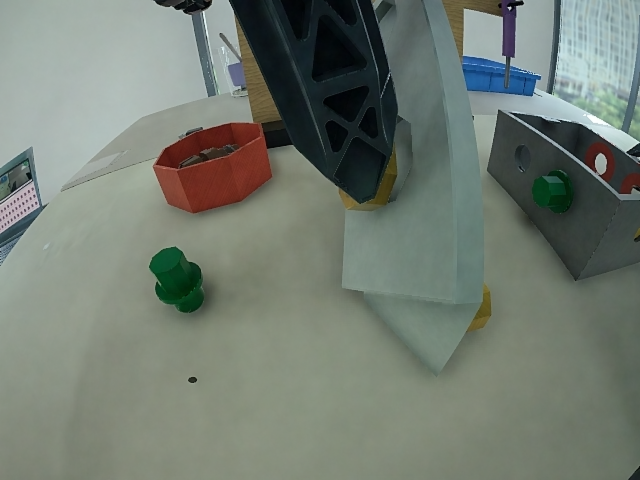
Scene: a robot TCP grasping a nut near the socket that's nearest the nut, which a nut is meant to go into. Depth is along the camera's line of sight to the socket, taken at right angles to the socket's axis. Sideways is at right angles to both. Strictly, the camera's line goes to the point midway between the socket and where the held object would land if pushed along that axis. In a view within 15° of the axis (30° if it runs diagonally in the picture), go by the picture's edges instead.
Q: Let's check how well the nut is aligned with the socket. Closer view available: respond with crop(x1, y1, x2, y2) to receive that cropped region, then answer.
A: crop(260, 80, 480, 300)
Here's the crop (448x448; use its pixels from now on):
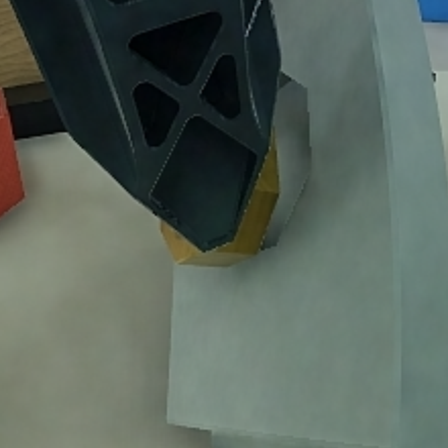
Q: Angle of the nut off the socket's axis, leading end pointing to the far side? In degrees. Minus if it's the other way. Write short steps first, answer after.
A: If it were straight, the nut would be seen about 62° from end-on
It's seen about 64° from end-on
Its tail end leans 64 - 62 = 2° to the far side, so its leading end points to the near side
=> -2
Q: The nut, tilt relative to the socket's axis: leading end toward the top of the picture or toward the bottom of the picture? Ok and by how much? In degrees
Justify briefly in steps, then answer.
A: Leading end at (239,185)
10 mm back along its center line: (185,179)
If it were straight, that would be at (187,174)
The difference has a component of 4.8 px toward the bottom of the picture
At about 5.94 px/mm, that's 4.8 / 5.94 = 0.8 mm
Its tail end leans asin(0.8 / 10) = 5° that way, so its leading end points toward the top of the picture
=> 5° up
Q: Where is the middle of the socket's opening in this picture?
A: (253,162)
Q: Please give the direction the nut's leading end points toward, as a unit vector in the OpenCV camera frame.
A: [0.96, 0.03, 0.27]
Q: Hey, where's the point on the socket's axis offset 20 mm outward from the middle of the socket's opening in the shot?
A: (145,137)
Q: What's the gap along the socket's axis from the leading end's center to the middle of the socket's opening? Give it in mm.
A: 1.6 mm
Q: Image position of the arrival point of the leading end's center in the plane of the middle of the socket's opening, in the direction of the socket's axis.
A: (247,187)
